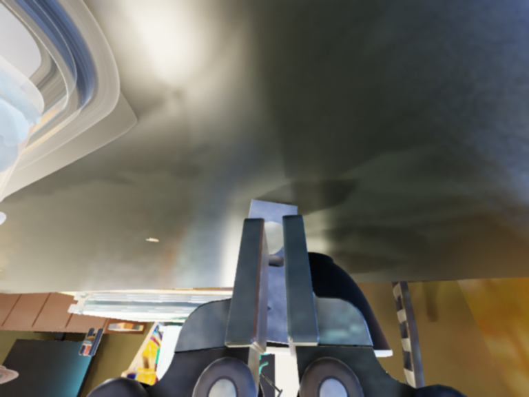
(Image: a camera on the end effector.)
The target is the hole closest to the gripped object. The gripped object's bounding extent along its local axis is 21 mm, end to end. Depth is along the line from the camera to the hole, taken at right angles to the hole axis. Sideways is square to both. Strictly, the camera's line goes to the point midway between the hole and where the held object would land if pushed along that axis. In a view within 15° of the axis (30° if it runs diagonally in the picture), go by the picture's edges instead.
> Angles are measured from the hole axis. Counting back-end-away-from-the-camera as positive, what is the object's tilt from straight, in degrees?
9 degrees

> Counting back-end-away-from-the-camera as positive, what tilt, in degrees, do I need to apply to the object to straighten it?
-9 degrees

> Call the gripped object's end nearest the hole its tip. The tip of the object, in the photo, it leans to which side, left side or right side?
right

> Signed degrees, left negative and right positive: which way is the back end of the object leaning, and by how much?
-7°

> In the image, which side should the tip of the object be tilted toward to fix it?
Left

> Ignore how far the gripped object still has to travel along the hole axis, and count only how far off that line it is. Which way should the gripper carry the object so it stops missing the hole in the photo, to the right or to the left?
It should carry it to the right.

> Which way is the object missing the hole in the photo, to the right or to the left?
It's missing it to the left.

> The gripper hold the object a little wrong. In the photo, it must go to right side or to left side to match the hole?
Right side
